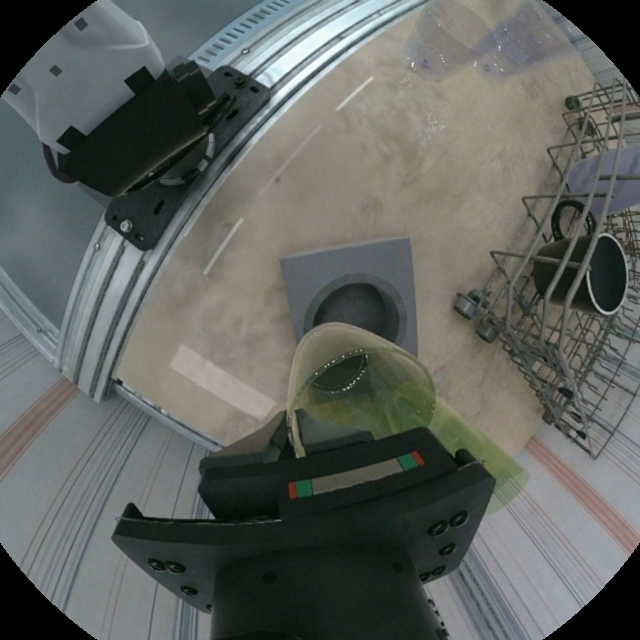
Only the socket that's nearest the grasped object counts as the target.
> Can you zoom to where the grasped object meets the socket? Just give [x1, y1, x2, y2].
[230, 210, 490, 470]
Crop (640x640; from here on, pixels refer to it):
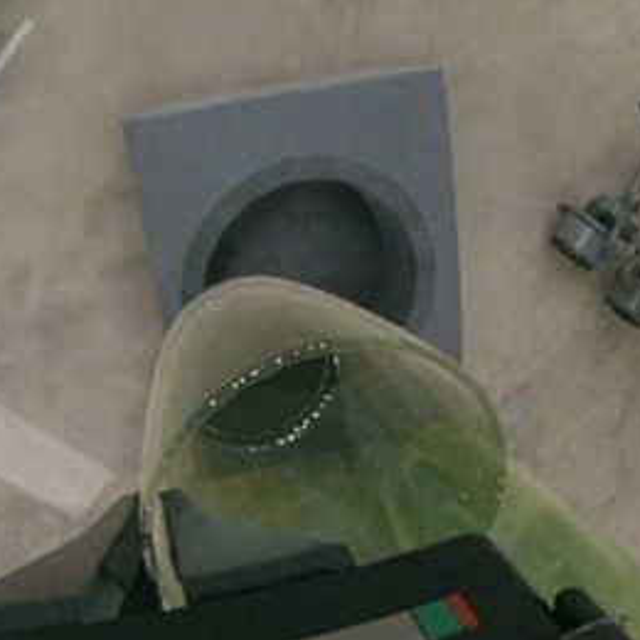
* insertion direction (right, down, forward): [-0.15, -0.29, 0.95]
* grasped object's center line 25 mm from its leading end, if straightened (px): (267, 400)
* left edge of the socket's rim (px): (203, 295)
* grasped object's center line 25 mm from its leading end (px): (269, 395)
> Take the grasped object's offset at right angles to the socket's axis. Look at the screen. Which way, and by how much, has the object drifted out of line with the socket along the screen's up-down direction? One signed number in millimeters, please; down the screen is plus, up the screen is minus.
+21 mm
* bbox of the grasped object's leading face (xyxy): [159, 275, 339, 446]
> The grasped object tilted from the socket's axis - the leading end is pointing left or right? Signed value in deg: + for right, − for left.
-1
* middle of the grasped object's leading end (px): (251, 365)
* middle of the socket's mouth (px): (315, 289)
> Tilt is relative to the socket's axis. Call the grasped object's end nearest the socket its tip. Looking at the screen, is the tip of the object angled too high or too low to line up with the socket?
Too low
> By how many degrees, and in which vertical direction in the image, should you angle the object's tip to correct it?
3° up
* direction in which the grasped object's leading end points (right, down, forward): [-0.17, -0.23, 0.96]
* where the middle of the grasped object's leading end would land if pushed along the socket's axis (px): (245, 351)
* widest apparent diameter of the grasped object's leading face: 184 px
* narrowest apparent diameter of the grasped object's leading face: 166 px
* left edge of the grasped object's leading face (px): (158, 372)
